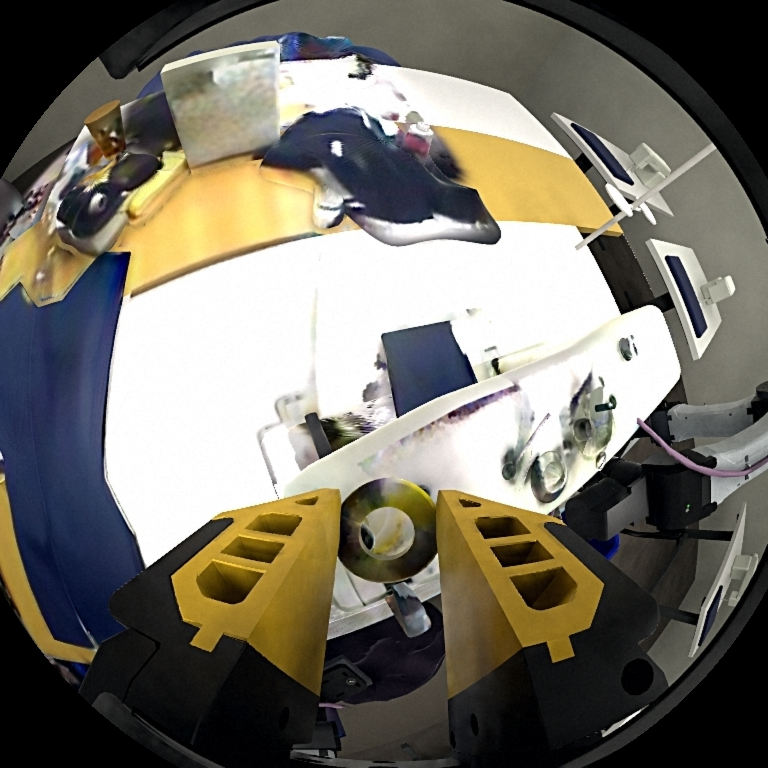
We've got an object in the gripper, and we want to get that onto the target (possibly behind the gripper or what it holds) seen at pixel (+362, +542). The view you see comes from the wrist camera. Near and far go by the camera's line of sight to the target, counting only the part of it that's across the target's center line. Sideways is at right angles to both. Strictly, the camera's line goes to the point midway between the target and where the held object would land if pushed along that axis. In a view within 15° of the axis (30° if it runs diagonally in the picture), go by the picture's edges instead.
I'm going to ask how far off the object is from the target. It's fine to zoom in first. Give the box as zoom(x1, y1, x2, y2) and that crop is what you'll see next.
zoom(320, 430, 490, 600)
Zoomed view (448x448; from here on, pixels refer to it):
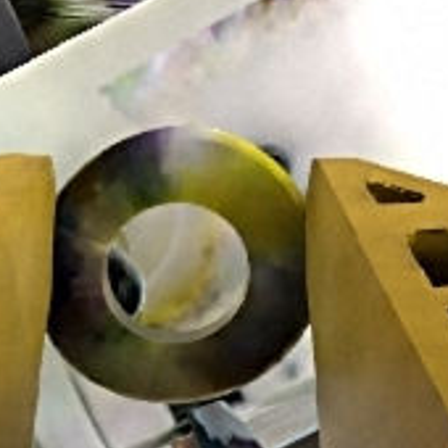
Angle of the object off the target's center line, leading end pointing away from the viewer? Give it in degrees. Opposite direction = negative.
12
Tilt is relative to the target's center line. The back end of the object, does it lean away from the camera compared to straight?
No
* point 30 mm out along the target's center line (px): x=158, y=374
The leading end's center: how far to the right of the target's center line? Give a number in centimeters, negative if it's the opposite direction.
0.96
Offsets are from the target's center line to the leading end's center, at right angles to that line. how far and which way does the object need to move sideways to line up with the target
9.6 mm left
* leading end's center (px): x=174, y=264
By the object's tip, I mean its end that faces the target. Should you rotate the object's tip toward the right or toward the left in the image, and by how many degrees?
Toward the left, 11°
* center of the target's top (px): x=111, y=295
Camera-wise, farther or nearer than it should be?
Nearer
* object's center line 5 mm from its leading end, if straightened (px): x=184, y=275
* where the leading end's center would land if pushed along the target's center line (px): x=146, y=234
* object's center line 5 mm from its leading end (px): x=173, y=273
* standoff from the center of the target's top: 1.63 cm
